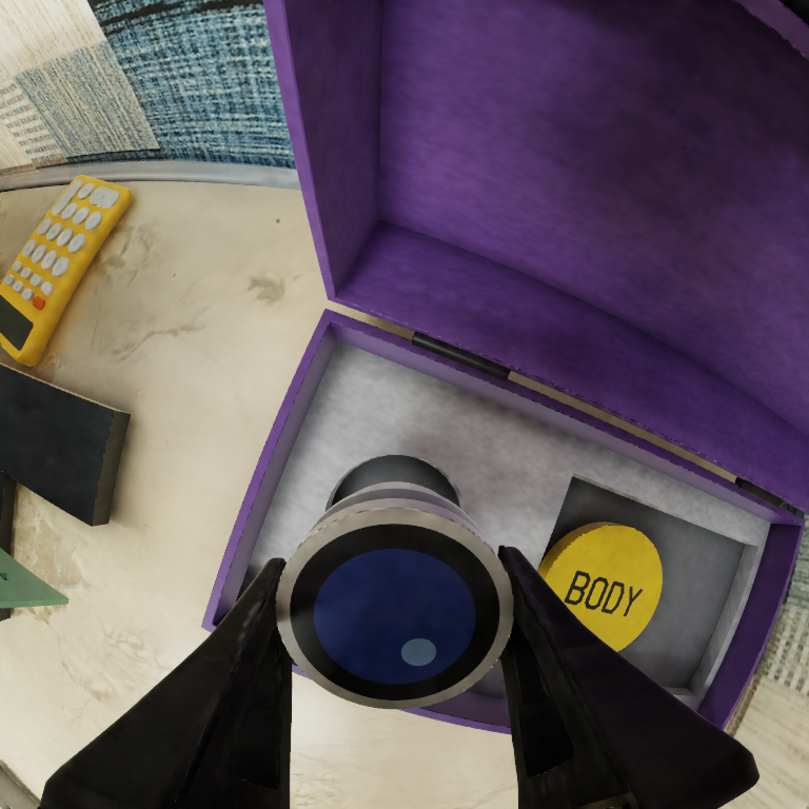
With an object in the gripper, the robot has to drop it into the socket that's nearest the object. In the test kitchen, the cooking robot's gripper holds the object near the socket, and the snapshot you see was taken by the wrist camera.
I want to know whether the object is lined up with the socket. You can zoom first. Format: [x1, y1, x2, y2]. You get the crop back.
[270, 360, 550, 640]
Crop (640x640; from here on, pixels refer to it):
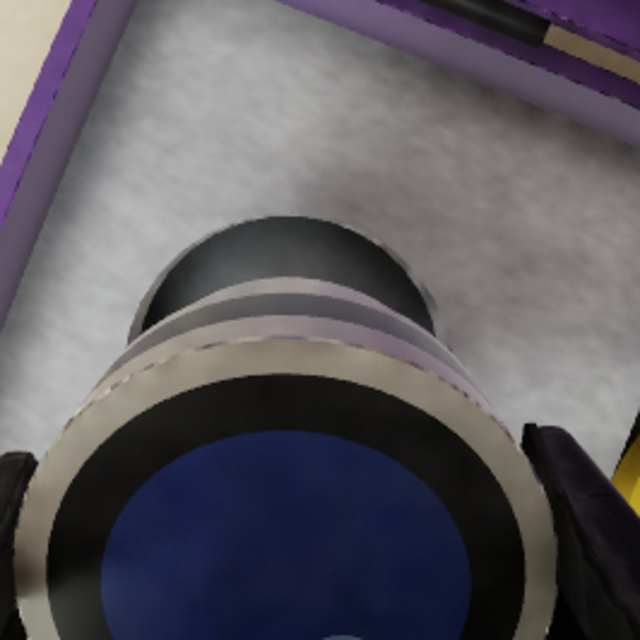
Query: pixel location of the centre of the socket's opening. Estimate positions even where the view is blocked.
(288, 378)
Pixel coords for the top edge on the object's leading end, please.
(287, 276)
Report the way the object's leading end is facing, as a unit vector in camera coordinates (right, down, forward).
[-0.01, 0.02, 1.00]
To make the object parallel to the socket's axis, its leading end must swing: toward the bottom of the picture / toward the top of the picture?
Down
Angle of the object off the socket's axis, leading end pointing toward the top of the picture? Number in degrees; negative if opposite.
+7
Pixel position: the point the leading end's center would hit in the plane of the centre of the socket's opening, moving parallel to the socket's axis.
(287, 407)
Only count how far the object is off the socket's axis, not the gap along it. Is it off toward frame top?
No
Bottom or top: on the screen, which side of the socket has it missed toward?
bottom
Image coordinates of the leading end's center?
(288, 442)
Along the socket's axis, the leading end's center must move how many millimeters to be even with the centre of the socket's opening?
Unclear from nearly end-on: about 25 to 42 mm. A look from the side would settle it.
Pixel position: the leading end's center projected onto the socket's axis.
(289, 407)
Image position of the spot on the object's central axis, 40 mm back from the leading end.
(285, 570)
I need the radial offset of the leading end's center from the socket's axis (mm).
5 mm
